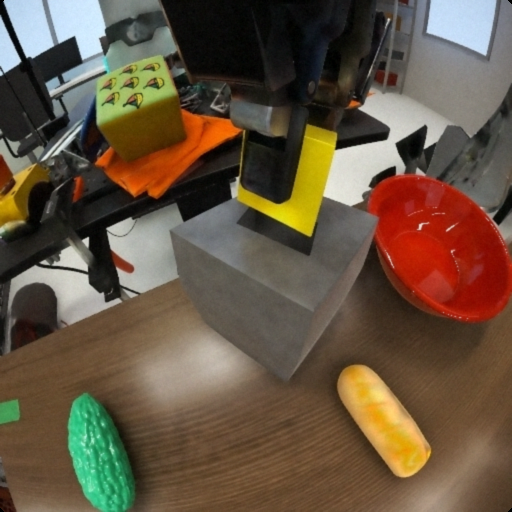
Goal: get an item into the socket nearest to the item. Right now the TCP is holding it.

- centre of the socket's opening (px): x=278, y=222
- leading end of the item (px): x=279, y=203
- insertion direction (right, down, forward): [-0.03, 0.79, 0.62]
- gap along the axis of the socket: 10 mm
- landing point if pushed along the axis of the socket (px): x=277, y=222

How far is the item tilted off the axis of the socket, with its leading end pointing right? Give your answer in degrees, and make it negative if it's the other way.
-5

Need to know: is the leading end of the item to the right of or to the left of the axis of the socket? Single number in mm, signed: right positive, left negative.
0

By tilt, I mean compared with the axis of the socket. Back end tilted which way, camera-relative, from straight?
Toward the camera.

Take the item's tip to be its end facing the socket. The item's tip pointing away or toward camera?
away
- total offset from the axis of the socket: 0 mm
